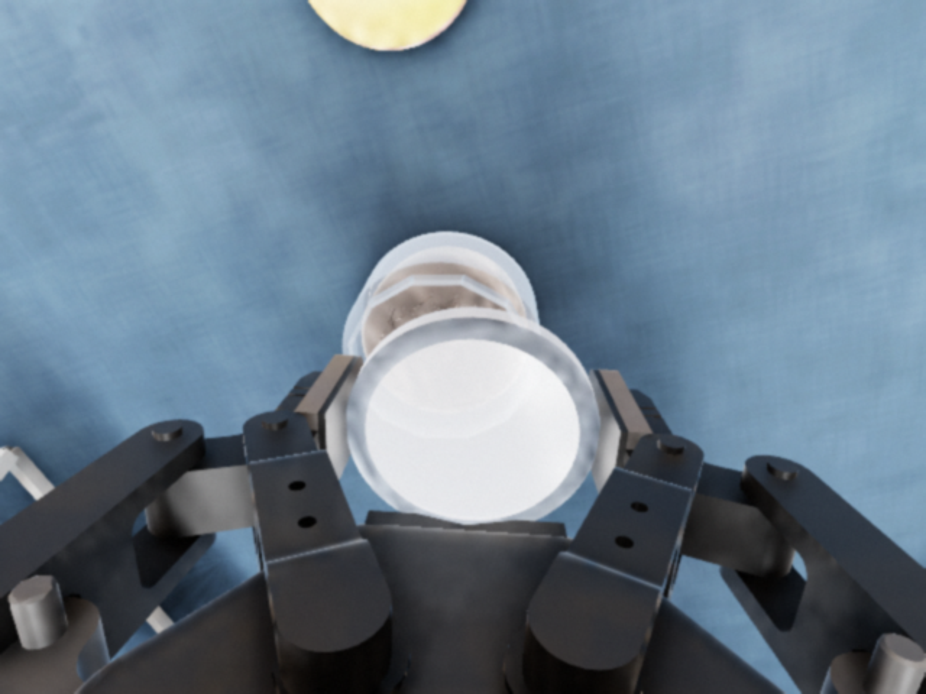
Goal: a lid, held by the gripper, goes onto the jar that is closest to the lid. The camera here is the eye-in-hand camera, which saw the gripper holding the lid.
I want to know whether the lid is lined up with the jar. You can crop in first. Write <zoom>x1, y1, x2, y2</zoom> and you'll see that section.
<zoom>220, 110, 670, 560</zoom>
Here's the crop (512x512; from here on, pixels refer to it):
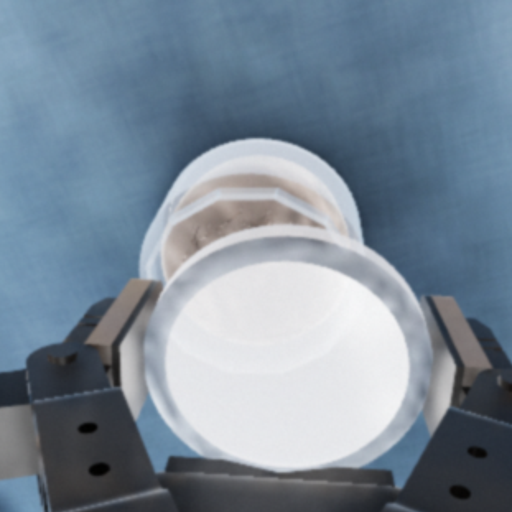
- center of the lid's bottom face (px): (287, 354)
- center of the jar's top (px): (251, 291)
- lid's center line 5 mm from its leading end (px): (286, 367)
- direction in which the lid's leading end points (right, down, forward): [0.05, -0.42, 0.91]
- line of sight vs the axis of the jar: 31°
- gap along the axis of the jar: 26 mm
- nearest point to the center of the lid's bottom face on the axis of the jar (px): (241, 352)
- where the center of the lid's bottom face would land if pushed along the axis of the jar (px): (291, 293)
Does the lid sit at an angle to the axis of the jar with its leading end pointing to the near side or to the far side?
far side
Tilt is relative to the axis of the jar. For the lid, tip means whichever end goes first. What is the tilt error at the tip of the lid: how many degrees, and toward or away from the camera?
4° away from the camera
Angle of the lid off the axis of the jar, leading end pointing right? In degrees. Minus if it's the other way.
0
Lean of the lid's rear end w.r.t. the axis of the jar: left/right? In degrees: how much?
0°
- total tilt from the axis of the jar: 4°
